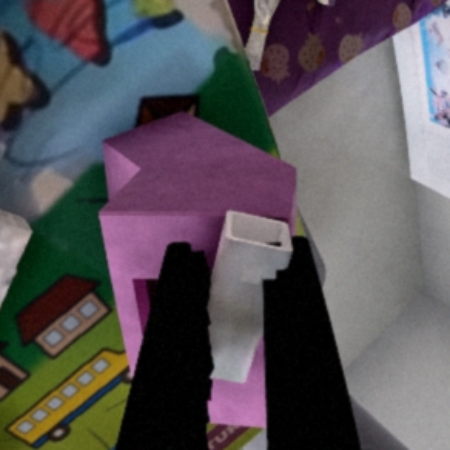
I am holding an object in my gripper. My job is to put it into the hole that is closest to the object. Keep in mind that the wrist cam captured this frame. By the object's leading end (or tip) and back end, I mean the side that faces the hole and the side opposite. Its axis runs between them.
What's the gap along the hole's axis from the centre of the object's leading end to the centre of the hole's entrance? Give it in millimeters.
4.0 mm
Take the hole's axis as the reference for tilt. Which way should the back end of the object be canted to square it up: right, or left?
It should be canted left.
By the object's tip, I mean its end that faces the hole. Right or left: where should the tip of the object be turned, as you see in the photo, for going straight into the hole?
right
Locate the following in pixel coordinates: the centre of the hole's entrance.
(175, 344)
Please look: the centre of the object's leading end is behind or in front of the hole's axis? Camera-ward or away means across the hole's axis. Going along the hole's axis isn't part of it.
in front
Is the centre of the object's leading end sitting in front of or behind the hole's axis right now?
in front
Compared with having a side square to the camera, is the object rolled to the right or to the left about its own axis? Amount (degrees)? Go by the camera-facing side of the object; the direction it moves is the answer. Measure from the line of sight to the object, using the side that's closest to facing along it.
13 deg right
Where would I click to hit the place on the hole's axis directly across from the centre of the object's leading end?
(170, 357)
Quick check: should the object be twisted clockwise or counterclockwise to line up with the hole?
counterclockwise
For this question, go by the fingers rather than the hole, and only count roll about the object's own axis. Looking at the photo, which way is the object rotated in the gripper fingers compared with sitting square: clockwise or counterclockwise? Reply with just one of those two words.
clockwise
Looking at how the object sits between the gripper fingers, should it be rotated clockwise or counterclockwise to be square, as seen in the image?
Counterclockwise
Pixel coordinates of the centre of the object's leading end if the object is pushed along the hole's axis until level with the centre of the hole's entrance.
(241, 273)
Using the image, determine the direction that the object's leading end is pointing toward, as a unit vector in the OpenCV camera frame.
[0.07, -0.51, 0.86]
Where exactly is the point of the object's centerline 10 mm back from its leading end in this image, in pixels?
(237, 321)
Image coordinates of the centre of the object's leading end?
(238, 285)
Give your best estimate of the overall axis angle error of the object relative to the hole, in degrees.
8
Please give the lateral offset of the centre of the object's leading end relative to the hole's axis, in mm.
21.8
